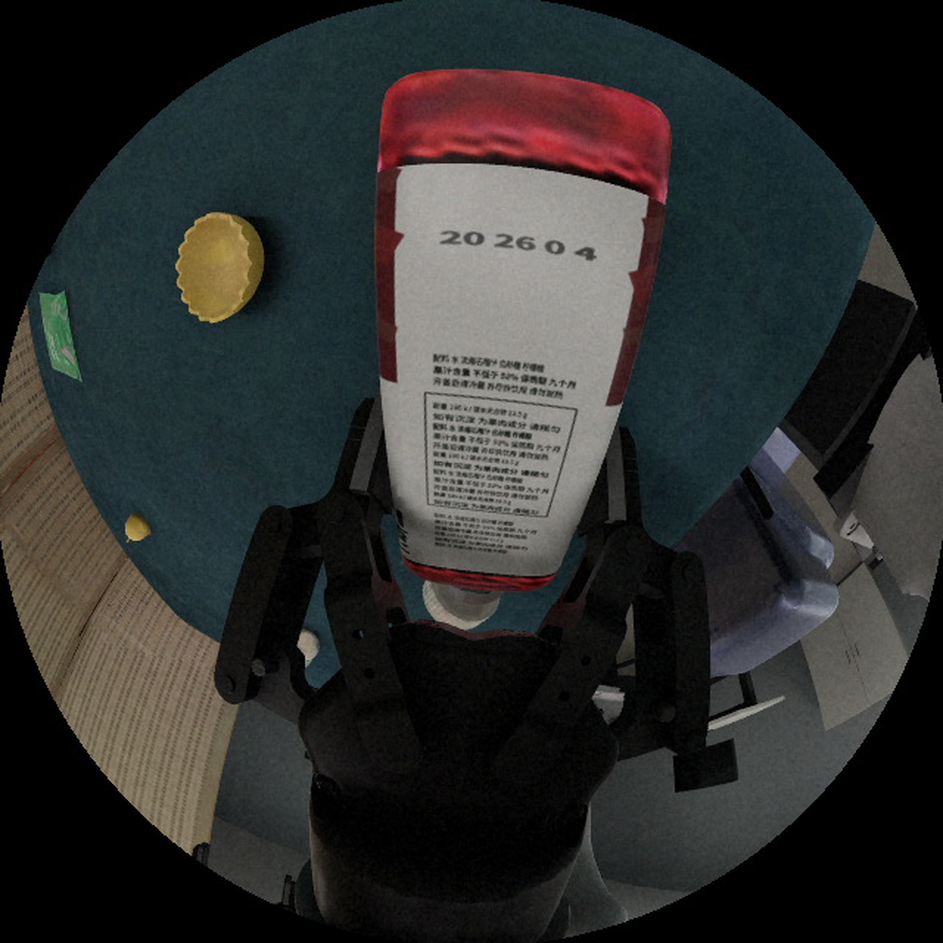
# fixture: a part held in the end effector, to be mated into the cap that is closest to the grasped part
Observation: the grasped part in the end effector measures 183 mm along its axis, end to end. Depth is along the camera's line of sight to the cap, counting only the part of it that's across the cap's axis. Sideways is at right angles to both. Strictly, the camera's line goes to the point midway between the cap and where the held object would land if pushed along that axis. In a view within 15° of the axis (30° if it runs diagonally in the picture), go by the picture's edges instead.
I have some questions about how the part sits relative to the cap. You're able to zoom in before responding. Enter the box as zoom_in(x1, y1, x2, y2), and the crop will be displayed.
zoom_in(390, 370, 700, 680)
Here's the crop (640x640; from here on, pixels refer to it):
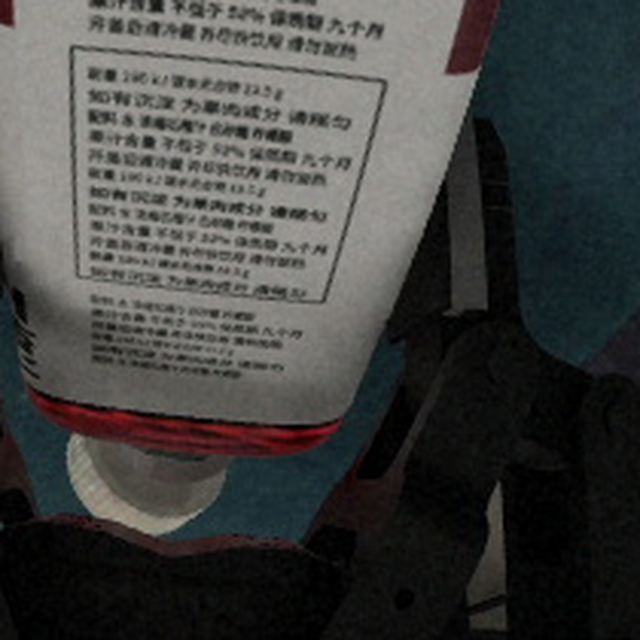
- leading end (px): (177, 425)
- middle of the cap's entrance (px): (158, 446)
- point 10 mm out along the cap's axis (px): (176, 428)
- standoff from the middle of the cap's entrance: 10.5 mm
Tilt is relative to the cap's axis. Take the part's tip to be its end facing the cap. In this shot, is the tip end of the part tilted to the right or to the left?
It's tilted to the right.
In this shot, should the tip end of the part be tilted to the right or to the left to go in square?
It should be tilted to the left.
